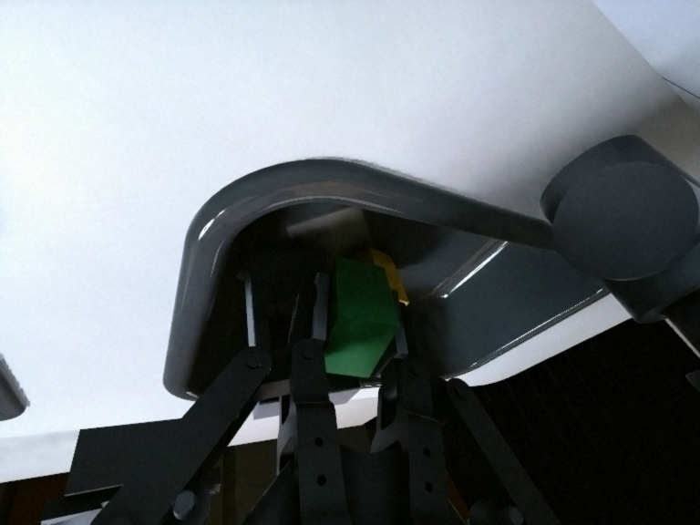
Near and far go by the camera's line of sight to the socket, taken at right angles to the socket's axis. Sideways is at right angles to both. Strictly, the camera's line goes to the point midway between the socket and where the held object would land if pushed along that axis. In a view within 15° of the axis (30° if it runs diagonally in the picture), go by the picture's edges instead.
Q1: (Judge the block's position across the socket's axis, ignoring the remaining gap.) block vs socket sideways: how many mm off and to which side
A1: 18.9 mm, right
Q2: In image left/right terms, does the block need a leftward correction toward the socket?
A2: Yes
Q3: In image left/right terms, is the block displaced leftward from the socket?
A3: No
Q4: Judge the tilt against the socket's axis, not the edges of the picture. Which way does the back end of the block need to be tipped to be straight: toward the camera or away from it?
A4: The back end needs to be tipped toward the camera.
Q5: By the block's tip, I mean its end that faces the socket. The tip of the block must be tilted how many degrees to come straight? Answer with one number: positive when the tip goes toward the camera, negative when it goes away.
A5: -11°
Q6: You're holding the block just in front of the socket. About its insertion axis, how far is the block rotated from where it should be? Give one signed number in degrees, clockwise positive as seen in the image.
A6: +14°
